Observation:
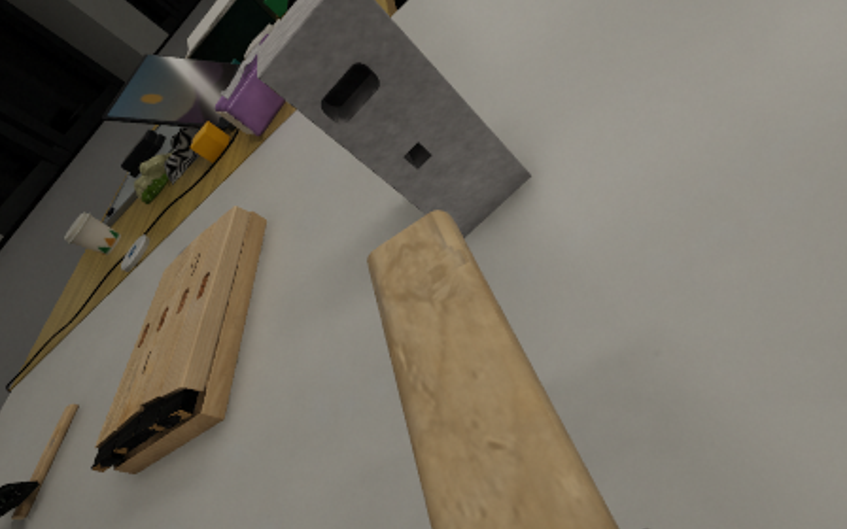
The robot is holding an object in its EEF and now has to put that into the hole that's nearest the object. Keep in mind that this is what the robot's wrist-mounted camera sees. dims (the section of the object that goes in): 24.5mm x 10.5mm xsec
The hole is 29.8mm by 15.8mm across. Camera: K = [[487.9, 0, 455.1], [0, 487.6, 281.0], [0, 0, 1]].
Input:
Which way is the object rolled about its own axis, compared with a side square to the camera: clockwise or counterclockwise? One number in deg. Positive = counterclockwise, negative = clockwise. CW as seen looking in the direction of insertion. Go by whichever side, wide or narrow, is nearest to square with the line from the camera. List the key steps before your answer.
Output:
Across its leading end, its midline runs from (372, 268) to (451, 216)
Square to the camera, that would run from (365, 259) to (456, 226)
So it's rolled about 16° counterclockwise
Answer: 16
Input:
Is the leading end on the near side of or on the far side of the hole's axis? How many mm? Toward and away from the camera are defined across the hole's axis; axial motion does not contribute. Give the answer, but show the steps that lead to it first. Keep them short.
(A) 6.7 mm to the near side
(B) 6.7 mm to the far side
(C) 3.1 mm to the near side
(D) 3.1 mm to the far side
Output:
Leading end at (411, 243), hole at (350, 94)
Gap along the axis ≈ 134.2 mm
Pushed straight in, it lands at (345, 80)
Its miss has a component of 15.1 px to the near side
Scale that way ≈ 2.26 px/mm
Offset = 15.1 / 2.26 = 6.7 mm
Answer: A
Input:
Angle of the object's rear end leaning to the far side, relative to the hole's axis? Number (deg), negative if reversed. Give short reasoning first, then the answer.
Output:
Leading end at (411, 243)
50 mm back along its center line: (469, 396)
If it were straight, that would be at (474, 397)
The difference has a component of 3.2 px to the near side
At about 3.25 px/mm, that's 3.2 / 3.25 = 1.0 mm
Its rear end leans asin(1.0 / 50) = 1° that way, so its leading end points to the far side
Answer: -1
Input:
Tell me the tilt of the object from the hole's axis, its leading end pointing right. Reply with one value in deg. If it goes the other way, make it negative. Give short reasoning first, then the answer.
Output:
Leading end at (411, 243)
50 mm back along its center line: (469, 396)
If it were straight, that would be at (474, 397)
The difference has a component of 4.4 px left
At about 5.62 px/mm, that's 4.4 / 5.62 = 0.8 mm
Its rear end leans asin(0.8 / 50) = 1° that way, so its leading end points right
Answer: 1
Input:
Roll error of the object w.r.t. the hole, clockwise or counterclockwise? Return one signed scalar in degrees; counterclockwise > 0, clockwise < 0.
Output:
-12
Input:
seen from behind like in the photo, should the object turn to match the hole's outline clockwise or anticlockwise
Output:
anticlockwise
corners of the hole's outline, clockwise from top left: (359, 57), (384, 82), (342, 128), (315, 106)
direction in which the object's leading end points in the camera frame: [-0.27, -0.60, 0.75]
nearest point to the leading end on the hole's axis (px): (418, 262)
